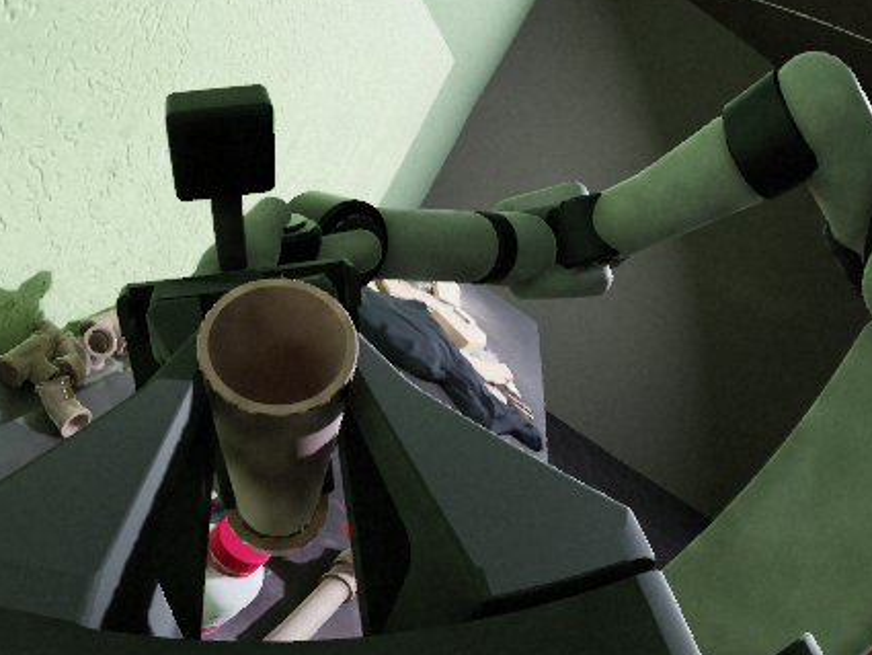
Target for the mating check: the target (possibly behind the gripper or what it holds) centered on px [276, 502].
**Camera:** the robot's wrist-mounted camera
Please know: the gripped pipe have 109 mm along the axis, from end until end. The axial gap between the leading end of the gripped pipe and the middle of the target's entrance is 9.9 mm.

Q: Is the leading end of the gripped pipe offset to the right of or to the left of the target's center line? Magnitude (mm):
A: right, 0.5 mm
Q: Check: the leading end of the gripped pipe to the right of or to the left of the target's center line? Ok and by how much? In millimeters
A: right, 0.5 mm
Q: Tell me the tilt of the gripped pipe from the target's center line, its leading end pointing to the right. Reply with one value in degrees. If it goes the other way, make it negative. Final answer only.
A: -0.5
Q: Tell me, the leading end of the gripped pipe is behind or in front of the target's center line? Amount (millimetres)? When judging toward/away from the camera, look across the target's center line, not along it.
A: in front, 1.9 mm
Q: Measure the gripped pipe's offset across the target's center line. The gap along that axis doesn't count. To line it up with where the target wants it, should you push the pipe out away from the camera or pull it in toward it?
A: Push out
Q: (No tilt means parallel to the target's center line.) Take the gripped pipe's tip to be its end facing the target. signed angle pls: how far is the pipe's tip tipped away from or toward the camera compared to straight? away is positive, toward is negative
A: +3.4°
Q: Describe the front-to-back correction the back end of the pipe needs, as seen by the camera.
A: Leaning away from the camera
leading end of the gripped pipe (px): (277, 499)
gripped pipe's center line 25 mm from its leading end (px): (277, 480)
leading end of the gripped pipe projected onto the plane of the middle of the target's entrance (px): (277, 507)
